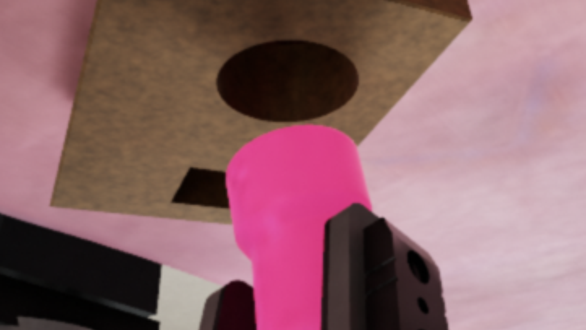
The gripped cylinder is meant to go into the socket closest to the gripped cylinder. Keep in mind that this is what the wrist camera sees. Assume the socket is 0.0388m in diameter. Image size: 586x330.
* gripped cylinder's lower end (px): (292, 161)
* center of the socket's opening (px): (288, 84)
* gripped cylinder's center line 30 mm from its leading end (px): (315, 277)
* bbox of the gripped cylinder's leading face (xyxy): [225, 121, 355, 196]
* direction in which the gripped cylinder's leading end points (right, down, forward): [-0.24, -0.72, 0.65]
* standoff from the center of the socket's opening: 24.4 mm
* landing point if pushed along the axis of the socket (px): (289, 81)

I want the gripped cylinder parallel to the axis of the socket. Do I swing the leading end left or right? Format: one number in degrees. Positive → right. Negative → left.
8

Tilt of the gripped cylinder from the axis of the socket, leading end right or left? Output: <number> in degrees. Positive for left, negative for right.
8

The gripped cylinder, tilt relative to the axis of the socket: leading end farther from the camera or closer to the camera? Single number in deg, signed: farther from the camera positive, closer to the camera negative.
5

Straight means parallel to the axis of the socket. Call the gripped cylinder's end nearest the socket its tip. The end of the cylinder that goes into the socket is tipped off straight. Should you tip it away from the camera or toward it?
toward

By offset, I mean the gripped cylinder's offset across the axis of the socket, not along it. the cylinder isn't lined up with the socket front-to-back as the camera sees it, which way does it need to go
back, away from the camera
